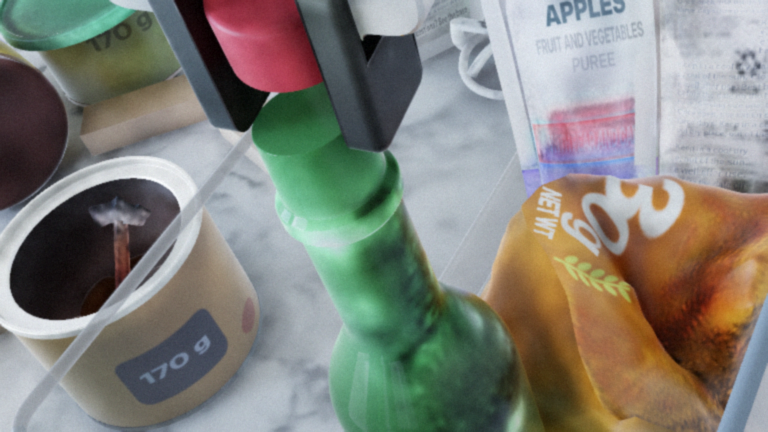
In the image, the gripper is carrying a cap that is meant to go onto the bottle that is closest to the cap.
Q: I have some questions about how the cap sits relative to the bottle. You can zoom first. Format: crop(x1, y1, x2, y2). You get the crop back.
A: crop(130, 0, 420, 290)
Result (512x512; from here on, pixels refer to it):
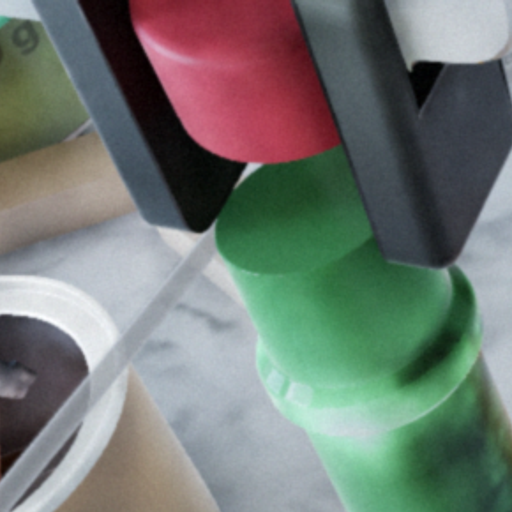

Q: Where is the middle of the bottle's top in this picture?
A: (307, 204)

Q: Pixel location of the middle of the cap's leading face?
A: (293, 72)

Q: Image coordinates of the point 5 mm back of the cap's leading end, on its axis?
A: (278, 36)

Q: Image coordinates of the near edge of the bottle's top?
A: (332, 262)

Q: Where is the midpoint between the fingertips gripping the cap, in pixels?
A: (332, 181)

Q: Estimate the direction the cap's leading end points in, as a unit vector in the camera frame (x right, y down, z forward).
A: [0.22, 0.55, 0.80]

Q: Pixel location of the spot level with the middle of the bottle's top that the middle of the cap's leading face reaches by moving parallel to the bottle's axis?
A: (345, 192)

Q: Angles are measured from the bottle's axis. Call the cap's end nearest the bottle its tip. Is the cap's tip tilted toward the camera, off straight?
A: No.

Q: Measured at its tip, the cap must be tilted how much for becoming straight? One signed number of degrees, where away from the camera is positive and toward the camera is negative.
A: -10°

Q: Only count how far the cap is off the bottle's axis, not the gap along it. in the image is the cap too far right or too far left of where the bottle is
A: too far right

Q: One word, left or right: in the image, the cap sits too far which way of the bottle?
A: right

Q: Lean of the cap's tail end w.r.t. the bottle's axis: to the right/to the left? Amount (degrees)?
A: 1 deg right
